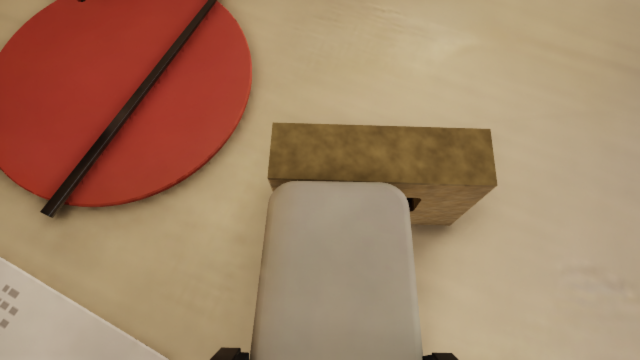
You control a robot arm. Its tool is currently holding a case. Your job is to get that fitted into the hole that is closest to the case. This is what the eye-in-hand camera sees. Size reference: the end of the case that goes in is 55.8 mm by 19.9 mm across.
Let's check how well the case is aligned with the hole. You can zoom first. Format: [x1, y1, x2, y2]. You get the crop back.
[160, 40, 470, 350]
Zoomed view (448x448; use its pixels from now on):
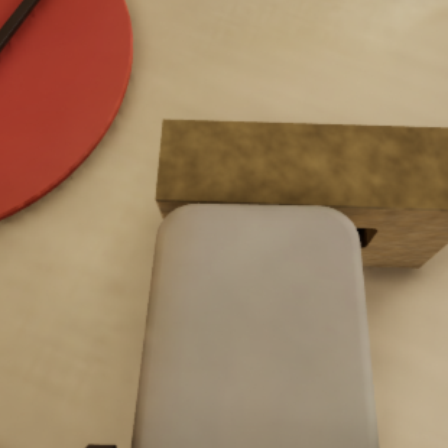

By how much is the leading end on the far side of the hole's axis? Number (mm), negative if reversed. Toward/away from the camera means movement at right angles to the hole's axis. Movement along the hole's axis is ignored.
-26.8

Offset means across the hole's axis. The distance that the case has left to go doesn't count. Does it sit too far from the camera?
No.

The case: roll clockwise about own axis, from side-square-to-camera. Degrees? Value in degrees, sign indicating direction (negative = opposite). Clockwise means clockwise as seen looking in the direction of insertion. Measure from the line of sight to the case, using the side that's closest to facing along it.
0

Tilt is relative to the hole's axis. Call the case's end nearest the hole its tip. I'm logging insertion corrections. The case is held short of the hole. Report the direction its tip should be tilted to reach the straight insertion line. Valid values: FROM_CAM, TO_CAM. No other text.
TO_CAM

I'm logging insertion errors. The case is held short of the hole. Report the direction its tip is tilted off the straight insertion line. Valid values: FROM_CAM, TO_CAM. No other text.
FROM_CAM

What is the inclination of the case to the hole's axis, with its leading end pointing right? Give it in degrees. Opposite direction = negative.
-1

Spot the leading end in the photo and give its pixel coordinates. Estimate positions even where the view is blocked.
(257, 218)

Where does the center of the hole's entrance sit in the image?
(285, 236)

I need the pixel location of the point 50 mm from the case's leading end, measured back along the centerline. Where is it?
(255, 392)

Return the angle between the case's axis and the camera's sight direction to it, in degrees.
60 degrees

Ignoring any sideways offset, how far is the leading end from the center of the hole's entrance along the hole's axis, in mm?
3.5 mm

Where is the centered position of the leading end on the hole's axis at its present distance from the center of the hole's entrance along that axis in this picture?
(285, 245)

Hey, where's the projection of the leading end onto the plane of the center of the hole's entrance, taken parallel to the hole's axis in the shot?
(257, 207)

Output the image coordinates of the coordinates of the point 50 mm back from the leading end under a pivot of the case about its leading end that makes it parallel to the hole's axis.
(252, 398)

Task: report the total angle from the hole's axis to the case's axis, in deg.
11 degrees
